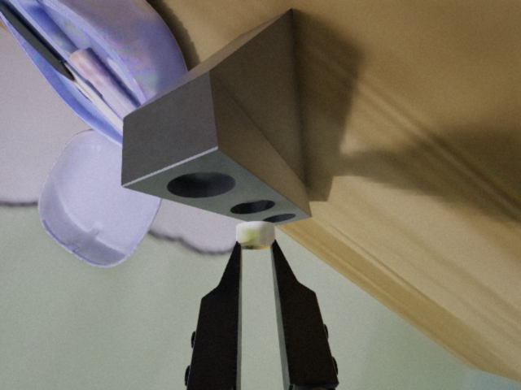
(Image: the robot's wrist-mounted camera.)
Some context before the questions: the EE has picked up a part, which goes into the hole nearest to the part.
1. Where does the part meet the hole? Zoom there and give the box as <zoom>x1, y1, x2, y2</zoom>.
<zoom>200, 170, 300, 270</zoom>
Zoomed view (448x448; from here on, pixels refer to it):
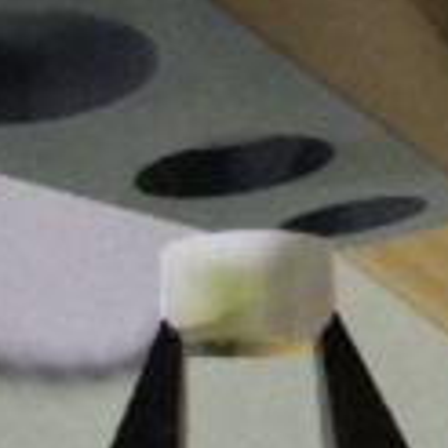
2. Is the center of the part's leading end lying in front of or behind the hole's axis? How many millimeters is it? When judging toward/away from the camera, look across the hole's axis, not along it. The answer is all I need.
0 mm
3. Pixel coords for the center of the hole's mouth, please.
(235, 169)
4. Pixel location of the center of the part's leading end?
(247, 250)
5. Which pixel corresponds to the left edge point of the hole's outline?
(133, 185)
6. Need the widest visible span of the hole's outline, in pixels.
204
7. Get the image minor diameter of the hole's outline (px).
55
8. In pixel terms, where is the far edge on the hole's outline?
(239, 194)
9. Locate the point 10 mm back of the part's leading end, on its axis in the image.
(250, 340)
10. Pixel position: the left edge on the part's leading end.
(161, 254)
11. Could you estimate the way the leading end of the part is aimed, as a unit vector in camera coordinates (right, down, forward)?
[-0.04, -0.94, 0.35]
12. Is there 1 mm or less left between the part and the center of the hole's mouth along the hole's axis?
No
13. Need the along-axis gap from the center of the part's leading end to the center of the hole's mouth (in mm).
10
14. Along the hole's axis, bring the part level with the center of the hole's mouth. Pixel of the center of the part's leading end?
(234, 170)
